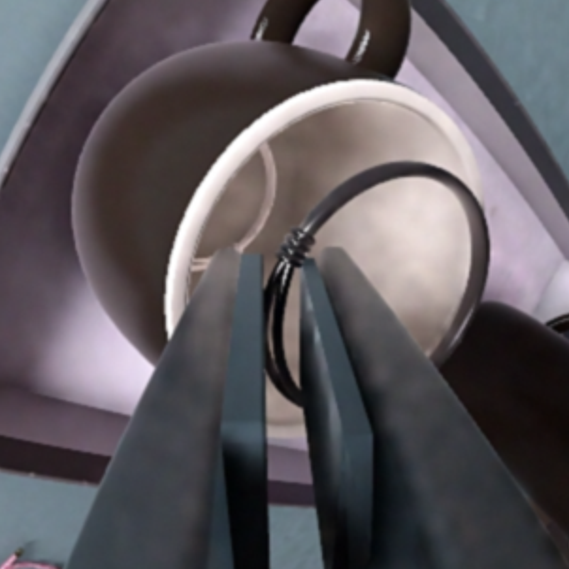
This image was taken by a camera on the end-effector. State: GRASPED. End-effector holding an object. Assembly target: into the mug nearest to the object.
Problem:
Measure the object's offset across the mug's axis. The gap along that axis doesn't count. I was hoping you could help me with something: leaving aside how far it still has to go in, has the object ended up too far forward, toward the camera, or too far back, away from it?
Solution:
forward

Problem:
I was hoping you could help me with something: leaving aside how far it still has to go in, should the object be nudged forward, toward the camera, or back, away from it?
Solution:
back
